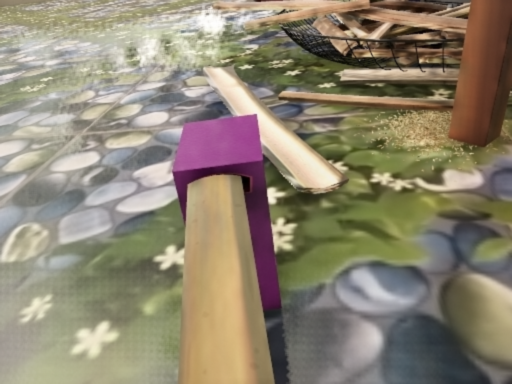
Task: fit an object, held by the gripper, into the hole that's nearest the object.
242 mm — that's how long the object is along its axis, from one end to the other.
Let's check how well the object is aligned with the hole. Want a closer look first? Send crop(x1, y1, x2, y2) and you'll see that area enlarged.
crop(130, 80, 350, 300)
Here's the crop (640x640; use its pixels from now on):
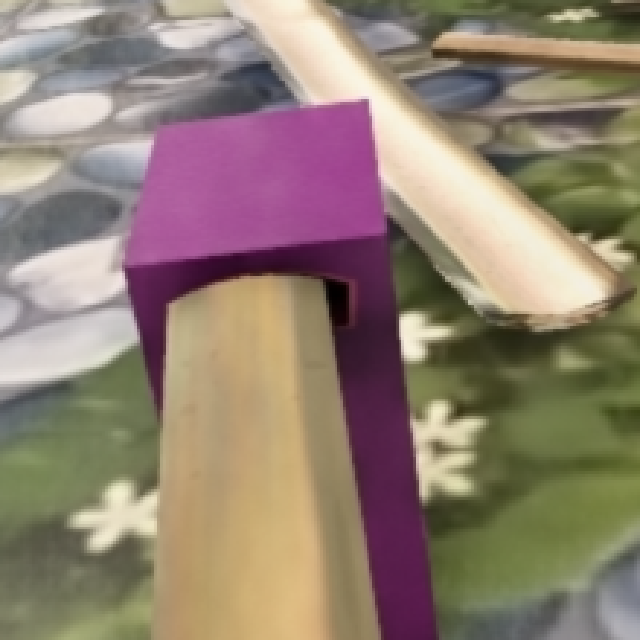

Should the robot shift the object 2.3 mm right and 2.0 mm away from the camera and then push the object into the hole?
No. Swing the object's tail end 3° left, pivoting on its leading end. Then make that move, and guide it straight in.
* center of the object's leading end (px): (247, 298)
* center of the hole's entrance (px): (262, 305)
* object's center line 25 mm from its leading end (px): (252, 393)
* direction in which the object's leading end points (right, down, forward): [-0.10, -0.49, 0.86]
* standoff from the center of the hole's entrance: 2.0 mm
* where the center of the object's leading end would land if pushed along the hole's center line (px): (247, 291)
